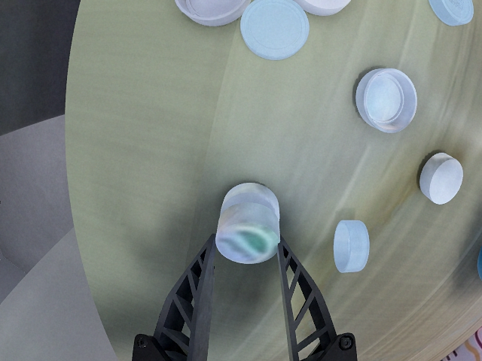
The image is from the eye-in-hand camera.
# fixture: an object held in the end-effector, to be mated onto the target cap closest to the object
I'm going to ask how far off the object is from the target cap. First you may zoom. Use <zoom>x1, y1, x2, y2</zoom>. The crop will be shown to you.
<zoom>210, 150, 340, 280</zoom>
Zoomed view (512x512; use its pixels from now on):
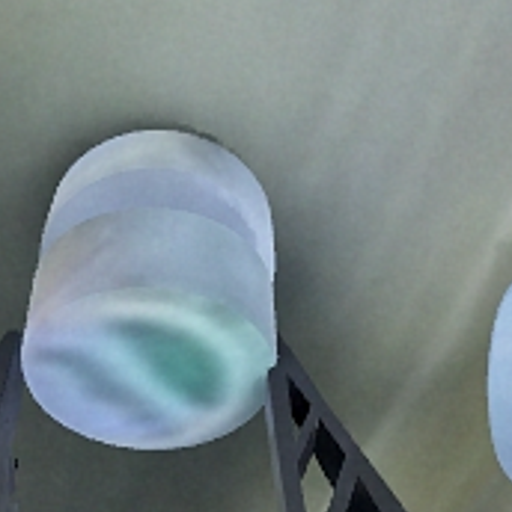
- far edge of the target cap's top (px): (146, 364)
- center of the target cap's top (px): (155, 273)
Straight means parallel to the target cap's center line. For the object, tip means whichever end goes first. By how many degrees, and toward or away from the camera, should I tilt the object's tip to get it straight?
10.1 degrees, away from the camera.
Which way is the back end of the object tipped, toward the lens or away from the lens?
Away from the lens
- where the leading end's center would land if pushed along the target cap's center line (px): (155, 271)
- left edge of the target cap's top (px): (38, 260)
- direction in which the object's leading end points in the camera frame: [0.06, -0.56, 0.83]
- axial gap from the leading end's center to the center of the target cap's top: 7 mm
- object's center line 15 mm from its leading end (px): (148, 380)
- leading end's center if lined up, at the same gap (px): (153, 299)
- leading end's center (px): (152, 297)
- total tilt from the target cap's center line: 10.4°
